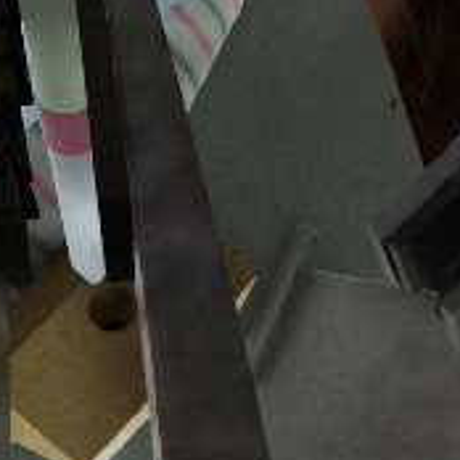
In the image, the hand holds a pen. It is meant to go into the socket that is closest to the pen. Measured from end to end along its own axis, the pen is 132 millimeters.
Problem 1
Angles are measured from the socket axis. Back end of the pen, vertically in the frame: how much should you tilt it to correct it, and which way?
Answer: 7°, down
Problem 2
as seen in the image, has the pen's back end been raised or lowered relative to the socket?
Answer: it's been raised.
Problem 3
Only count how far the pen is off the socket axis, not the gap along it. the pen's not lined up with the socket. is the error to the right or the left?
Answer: to the left
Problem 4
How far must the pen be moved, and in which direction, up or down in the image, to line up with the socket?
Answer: 5.6 mm down
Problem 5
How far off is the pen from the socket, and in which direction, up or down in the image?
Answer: 5.6 mm up
